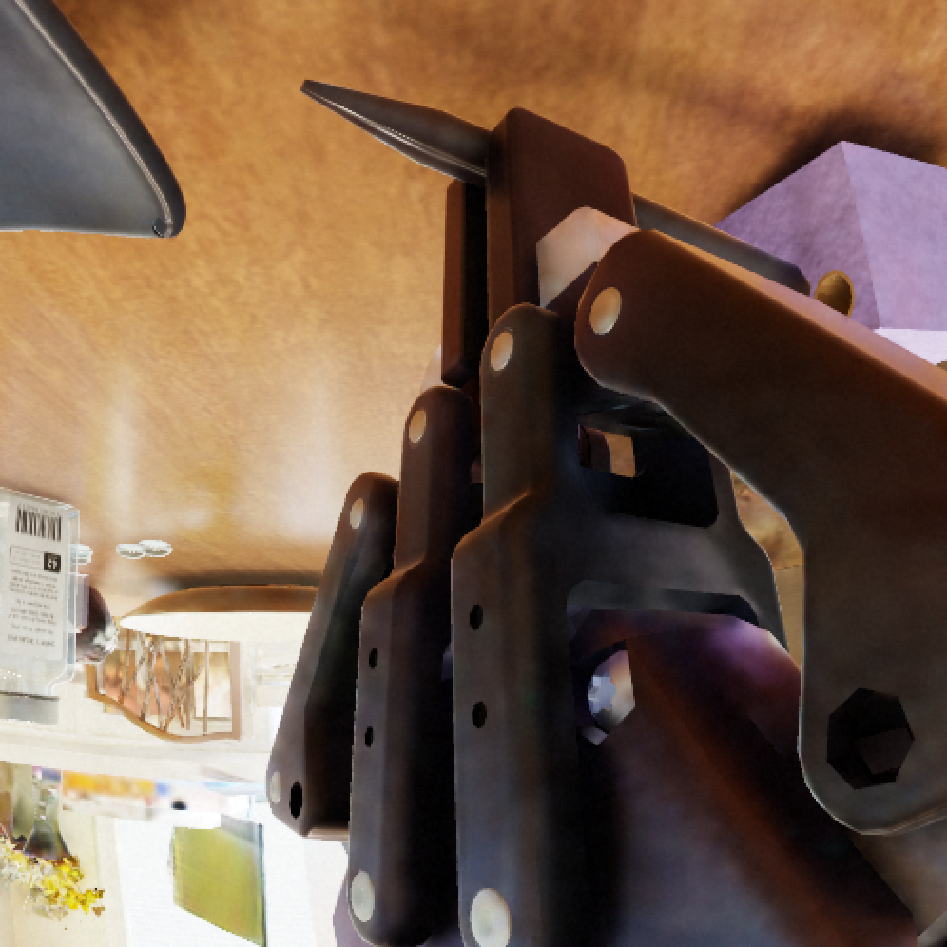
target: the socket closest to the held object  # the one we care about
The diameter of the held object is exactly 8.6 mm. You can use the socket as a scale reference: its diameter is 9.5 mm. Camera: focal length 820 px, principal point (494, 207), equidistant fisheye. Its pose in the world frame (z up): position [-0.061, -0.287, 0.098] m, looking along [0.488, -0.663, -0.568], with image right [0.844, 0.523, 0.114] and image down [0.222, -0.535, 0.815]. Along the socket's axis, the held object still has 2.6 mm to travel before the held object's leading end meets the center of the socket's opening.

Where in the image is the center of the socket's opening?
(833, 299)
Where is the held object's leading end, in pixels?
(800, 291)
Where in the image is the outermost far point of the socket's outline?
(816, 297)
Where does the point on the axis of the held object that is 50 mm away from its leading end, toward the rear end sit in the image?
(600, 206)
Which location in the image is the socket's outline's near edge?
(851, 301)
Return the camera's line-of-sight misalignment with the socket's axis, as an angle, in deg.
44°
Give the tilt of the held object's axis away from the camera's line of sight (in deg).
45°
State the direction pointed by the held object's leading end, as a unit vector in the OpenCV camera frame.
[0.86, 0.33, 0.40]
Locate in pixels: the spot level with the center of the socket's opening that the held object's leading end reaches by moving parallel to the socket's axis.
(810, 292)
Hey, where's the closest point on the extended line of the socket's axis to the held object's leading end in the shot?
(824, 298)
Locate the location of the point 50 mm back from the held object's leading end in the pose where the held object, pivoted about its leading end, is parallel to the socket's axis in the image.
(579, 268)
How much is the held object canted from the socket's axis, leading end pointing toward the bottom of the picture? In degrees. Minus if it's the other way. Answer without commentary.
12
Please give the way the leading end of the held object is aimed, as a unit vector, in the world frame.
[0.99, 0.01, 0.14]
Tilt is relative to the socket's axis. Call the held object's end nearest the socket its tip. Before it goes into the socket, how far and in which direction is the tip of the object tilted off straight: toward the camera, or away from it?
3° away from the camera
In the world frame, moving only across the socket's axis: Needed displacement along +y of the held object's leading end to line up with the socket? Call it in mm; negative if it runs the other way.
5.1
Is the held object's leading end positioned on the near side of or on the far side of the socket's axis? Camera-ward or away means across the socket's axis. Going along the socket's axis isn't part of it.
far side
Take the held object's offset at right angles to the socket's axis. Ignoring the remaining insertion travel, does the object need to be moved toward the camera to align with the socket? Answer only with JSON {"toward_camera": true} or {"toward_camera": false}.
{"toward_camera": true}
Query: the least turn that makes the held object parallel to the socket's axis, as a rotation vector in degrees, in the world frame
[-1, 8, 9]
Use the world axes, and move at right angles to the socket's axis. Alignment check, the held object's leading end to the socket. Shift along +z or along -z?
+z
